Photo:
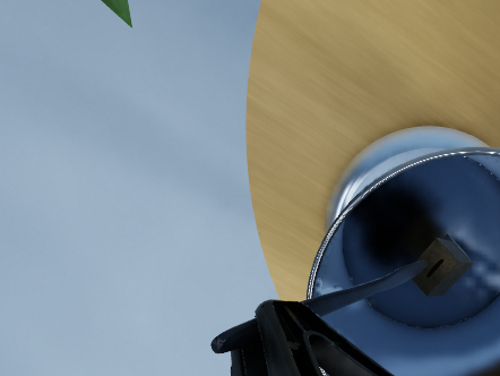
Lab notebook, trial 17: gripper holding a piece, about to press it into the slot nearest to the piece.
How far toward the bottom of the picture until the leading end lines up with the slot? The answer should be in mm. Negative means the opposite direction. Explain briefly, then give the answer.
Leading end at (423, 267), slot at (434, 268)
Gap along the axis ≈ 18.8 mm
Pushed straight in, it lands at (437, 268)
Its miss has a component of 0.8 px toward the bottom of the picture
Scale that way ≈ 1.73 px/mm
Offset = 0.8 / 1.73 = 0.5 mm
So: -0.5
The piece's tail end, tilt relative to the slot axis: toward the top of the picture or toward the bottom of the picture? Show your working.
Leading end at (423, 267)
50 mm back along its center line: (387, 280)
If it were straight, that would be at (373, 264)
The difference has a component of 15.2 px toward the bottom of the picture
At about 2.28 px/mm, that's 15.2 / 2.28 = 6.7 mm
Its tail end leans asin(6.7 / 50) = 8° that way, so its leading end points toward the top of the picture
So: down
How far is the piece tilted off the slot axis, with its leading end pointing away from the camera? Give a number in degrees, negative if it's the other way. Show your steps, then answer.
Leading end at (423, 267)
50 mm back along its center line: (387, 280)
If it were straight, that would be at (373, 264)
The difference has a component of 13.6 px nearer to the camera
At about 1.94 px/mm, that's 13.6 / 1.94 = 7.0 mm
Its tail end leans asin(7.0 / 50) = 8° that way, so its leading end points further from the camera
So: 8
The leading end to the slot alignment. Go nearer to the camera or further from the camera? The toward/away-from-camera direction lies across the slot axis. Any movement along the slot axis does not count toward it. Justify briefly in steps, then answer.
Leading end at (423, 267), slot at (434, 268)
Gap along the axis ≈ 18.8 mm
Pushed straight in, it lands at (437, 268)
Its miss has a component of 2.7 px nearer to the camera
Scale that way ≈ 1.56 px/mm
Offset = 2.7 / 1.56 = 1.7 mm
So: further
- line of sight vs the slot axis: 25°
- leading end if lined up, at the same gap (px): (420, 266)
